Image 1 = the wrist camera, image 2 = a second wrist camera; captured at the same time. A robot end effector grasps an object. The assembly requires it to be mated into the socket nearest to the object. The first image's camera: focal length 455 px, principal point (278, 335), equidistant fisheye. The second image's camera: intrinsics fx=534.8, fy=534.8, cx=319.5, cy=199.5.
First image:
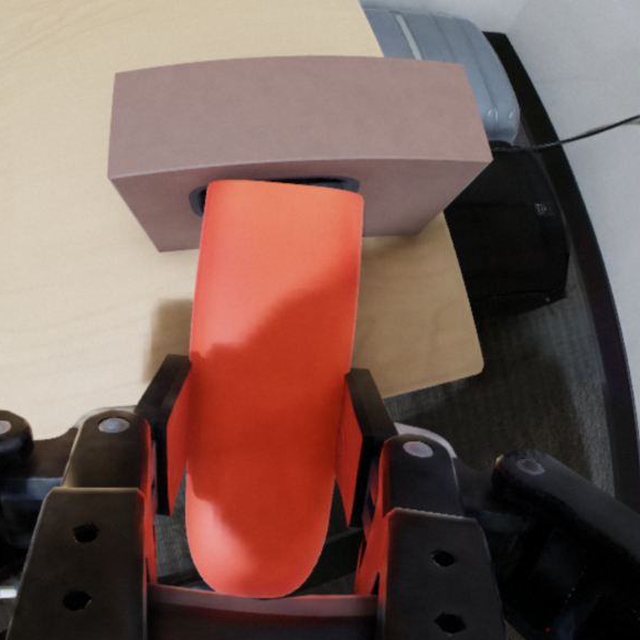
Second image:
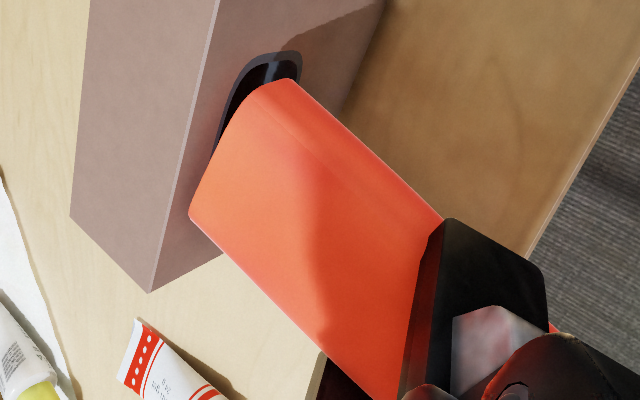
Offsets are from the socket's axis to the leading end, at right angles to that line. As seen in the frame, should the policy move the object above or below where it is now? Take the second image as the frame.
Above

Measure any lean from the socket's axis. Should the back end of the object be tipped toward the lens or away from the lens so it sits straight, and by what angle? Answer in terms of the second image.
Toward the lens, 10°

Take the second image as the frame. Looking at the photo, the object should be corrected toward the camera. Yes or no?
No

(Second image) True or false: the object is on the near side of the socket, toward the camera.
True

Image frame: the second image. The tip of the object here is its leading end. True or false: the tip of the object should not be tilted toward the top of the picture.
True

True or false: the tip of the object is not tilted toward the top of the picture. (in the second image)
False
